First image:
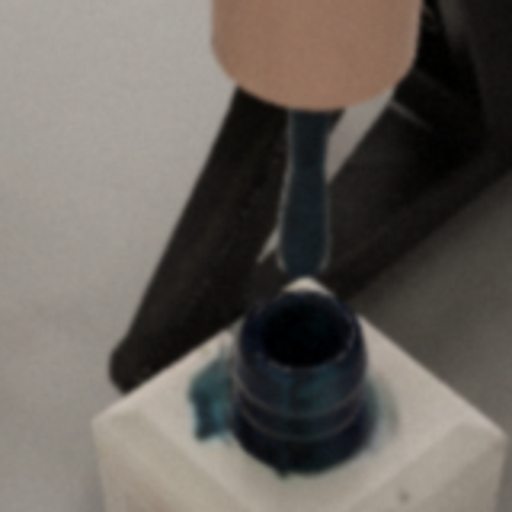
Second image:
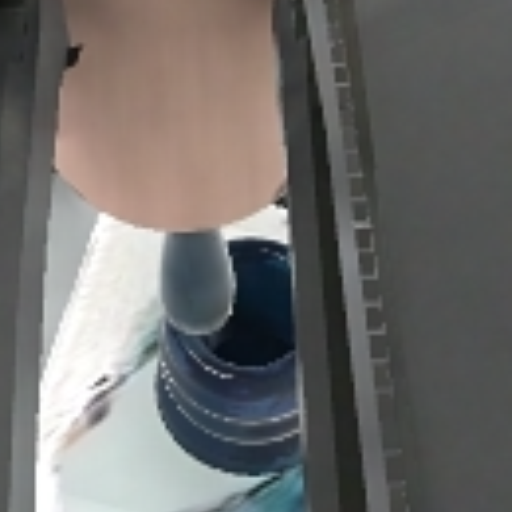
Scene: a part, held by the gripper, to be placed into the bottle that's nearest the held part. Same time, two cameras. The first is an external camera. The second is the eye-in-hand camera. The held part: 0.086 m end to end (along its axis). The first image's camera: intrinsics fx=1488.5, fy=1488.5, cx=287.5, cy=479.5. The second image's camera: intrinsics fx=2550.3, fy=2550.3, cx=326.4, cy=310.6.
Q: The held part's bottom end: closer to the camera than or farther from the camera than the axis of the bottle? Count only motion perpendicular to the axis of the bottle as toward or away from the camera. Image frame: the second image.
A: Closer
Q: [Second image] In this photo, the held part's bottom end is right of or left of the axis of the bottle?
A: Left
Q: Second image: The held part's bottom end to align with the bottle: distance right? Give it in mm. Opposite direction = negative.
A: +3
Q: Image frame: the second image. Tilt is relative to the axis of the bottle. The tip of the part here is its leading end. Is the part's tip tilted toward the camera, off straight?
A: Yes.
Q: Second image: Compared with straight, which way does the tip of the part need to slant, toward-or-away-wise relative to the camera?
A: Away from the camera
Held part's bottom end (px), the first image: (301, 268)
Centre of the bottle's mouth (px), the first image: (301, 330)
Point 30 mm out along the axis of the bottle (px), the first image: (305, 62)
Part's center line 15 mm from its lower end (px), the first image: (308, 142)
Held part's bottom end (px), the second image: (198, 311)
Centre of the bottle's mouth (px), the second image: (250, 309)
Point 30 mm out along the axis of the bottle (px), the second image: (243, 81)
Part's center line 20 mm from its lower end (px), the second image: (186, 154)
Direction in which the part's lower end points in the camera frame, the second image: [-0.01, 0.44, 0.90]
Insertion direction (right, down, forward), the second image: [-0.01, 0.41, 0.91]
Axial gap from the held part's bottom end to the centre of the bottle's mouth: 4 mm
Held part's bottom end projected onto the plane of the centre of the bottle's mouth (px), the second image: (200, 337)
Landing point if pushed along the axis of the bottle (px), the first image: (301, 299)
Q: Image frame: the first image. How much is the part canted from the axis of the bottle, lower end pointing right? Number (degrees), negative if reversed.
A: -1
